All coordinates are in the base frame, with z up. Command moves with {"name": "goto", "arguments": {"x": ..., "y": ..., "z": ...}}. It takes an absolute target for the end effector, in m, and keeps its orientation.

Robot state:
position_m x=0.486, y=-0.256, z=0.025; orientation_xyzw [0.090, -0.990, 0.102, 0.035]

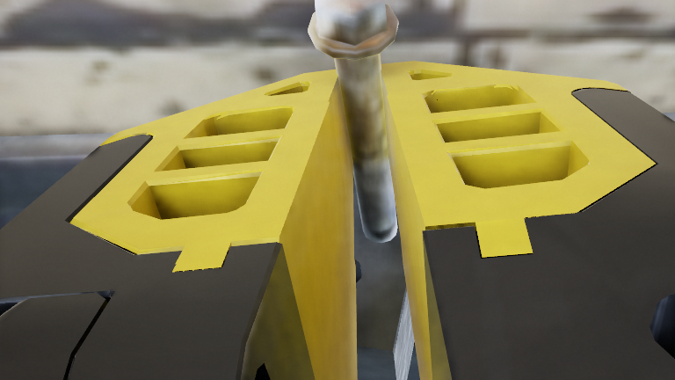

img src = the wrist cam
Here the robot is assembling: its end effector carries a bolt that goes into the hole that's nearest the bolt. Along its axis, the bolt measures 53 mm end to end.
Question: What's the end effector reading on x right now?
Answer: 0.486 m

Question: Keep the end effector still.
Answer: {"name": "goto", "arguments": {"x": 0.486, "y": -0.256, "z": 0.025}}
